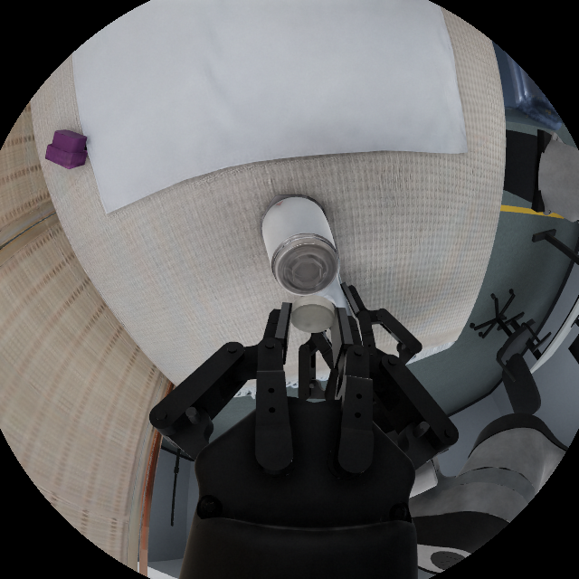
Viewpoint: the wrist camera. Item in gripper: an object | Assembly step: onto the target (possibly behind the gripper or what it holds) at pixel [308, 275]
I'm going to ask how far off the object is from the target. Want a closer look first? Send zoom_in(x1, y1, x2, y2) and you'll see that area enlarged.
zoom_in(250, 240, 350, 340)
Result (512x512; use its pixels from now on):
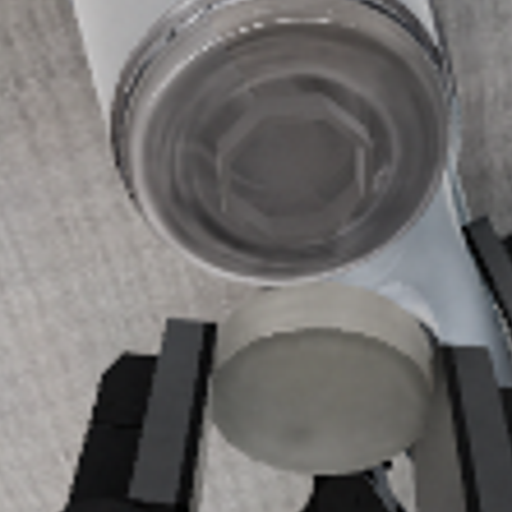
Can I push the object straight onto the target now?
Not yet. Tilt the object's tail end 10° to the right and 3° nearer to the camera, pivoting on its leading end. Move the object 3.0 mm to the right and 11.0 mm nearer to the camera. Then guide it straight on.
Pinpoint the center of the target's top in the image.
(297, 180)
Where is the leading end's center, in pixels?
(320, 362)
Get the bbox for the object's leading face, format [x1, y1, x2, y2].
[211, 282, 431, 432]
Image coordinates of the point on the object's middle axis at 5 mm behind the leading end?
(320, 390)
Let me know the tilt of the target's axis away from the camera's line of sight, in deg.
34°
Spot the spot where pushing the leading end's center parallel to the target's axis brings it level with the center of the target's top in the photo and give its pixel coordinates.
(293, 242)
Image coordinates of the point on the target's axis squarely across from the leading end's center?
(328, 297)
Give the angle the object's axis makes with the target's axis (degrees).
11°
